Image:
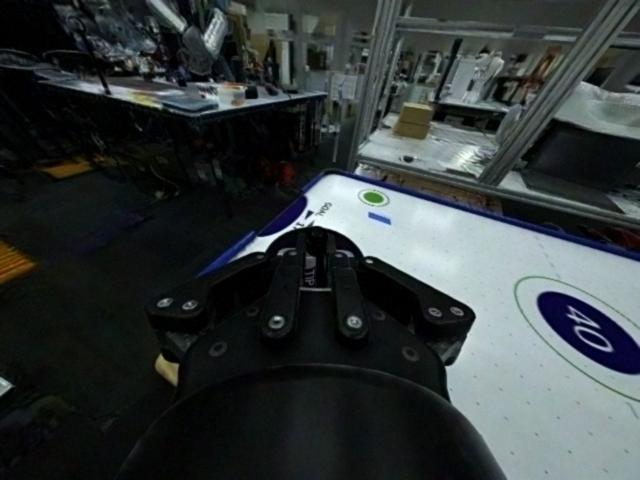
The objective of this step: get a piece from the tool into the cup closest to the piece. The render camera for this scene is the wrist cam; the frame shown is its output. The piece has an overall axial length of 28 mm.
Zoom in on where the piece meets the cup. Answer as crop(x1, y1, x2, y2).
crop(240, 180, 440, 380)
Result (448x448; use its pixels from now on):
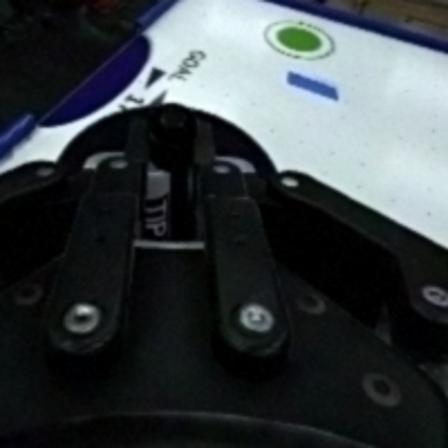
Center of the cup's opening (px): (168, 179)
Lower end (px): (169, 153)
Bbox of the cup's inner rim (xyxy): [53, 107, 279, 284]
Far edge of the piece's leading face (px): (170, 135)
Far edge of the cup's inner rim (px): (175, 107)
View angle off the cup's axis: 40°
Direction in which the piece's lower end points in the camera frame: [-0.06, 0.47, 0.88]
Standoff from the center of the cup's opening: 4.9 mm
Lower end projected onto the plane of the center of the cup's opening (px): (168, 162)
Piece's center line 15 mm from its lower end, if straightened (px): (171, 125)
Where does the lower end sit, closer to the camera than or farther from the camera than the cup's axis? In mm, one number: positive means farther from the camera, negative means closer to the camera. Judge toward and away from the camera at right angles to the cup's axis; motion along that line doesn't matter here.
8.6
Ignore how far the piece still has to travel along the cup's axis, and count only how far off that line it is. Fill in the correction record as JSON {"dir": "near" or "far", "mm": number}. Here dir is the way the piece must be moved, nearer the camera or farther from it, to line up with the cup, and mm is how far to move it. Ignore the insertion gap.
{"dir": "near", "mm": 8.6}
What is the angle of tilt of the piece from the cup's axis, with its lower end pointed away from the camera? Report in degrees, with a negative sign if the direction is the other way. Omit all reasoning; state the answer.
18
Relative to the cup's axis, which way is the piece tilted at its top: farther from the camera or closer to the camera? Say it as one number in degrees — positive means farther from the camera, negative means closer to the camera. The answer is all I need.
-18
